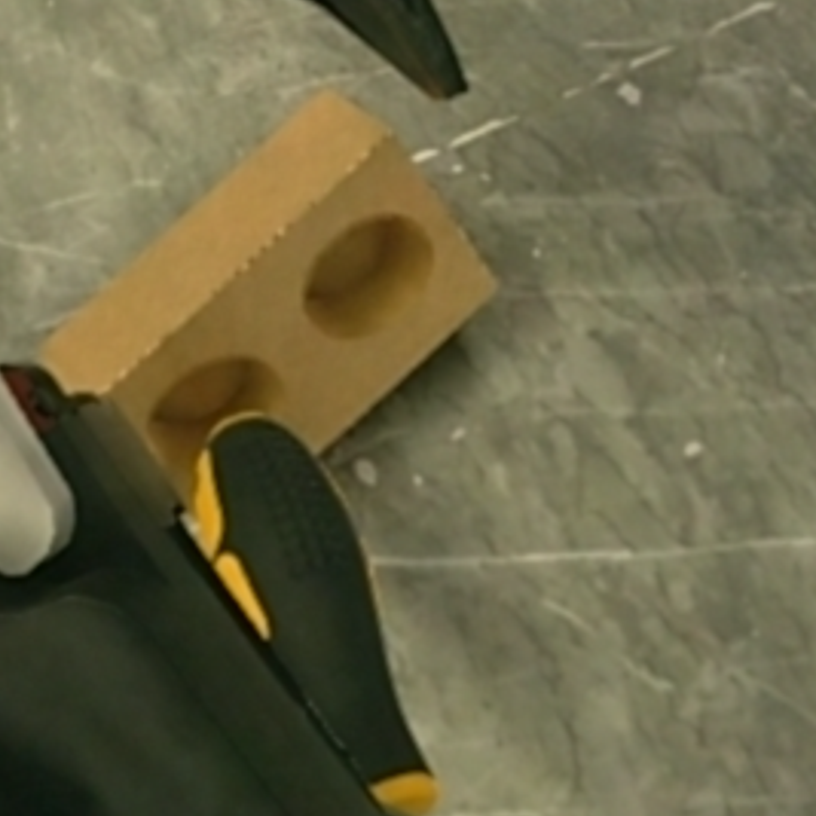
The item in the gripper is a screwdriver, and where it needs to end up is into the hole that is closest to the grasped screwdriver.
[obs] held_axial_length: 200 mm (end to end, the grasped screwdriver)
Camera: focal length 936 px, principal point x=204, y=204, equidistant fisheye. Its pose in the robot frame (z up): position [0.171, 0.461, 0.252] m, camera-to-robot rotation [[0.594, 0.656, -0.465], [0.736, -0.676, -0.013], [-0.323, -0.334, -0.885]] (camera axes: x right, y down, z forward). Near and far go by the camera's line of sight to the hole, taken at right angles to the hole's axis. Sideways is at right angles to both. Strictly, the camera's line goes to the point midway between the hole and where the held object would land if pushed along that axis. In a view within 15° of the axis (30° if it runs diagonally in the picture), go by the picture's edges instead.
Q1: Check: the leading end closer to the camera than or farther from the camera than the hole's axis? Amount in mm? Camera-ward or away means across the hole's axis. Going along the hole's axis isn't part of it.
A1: Farther, 1 mm
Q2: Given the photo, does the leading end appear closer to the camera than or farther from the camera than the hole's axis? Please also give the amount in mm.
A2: Farther, 1 mm
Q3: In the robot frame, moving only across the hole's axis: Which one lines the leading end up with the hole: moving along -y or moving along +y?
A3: -y
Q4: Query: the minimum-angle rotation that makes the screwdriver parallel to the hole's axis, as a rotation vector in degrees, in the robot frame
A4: [-4, -1, 7]
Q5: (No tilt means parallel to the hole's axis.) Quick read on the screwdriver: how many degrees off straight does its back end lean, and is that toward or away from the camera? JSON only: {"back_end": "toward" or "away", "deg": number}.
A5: {"back_end": "away", "deg": 3}
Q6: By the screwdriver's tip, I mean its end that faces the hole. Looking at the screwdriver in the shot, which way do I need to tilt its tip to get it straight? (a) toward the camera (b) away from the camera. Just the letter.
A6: b
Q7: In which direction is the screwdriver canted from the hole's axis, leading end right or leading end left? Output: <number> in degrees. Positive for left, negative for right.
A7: -8
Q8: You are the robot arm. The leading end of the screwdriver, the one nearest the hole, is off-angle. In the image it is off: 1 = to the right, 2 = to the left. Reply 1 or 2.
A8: 1
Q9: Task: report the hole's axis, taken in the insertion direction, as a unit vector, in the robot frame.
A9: [-0.85, 0.00, -0.52]
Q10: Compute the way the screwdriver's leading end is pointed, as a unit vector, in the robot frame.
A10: [-0.85, 0.15, -0.51]
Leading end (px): x=240, y=437
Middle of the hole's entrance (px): x=217, y=415
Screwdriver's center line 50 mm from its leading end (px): x=304, y=600
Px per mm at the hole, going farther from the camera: 3.0
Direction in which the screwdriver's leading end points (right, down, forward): [-0.23, -0.49, 0.84]
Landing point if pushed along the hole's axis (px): x=226, y=415
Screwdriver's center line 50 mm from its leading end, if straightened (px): x=331, y=578
